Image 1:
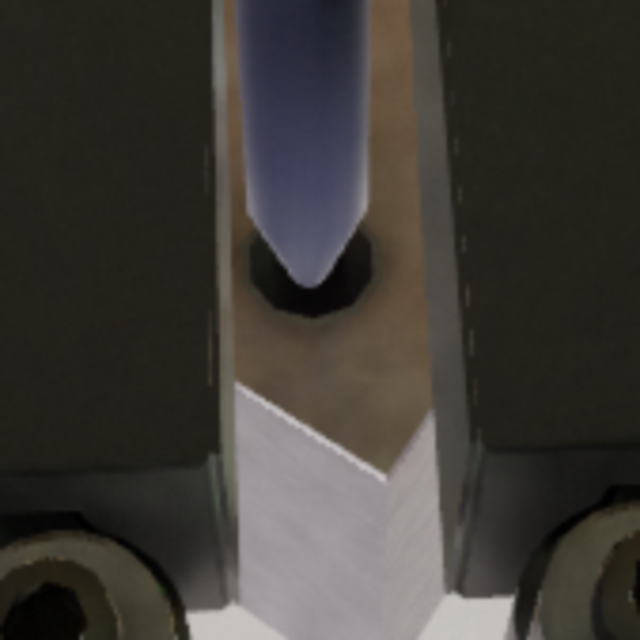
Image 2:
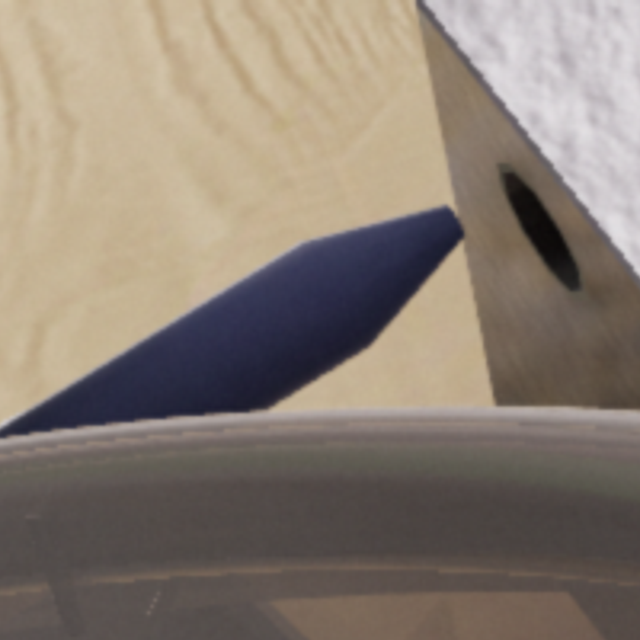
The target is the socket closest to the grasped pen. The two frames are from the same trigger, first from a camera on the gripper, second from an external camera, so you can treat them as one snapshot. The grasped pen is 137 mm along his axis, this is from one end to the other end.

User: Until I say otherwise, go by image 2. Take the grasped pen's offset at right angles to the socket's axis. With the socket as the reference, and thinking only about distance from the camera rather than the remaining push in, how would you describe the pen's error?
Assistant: Closer to the camera than the target
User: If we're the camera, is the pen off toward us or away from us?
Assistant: toward us
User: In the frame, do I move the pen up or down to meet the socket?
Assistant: down
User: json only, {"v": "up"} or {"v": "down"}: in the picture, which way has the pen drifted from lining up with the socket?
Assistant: {"v": "up"}
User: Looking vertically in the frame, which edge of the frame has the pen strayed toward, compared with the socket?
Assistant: The top edge
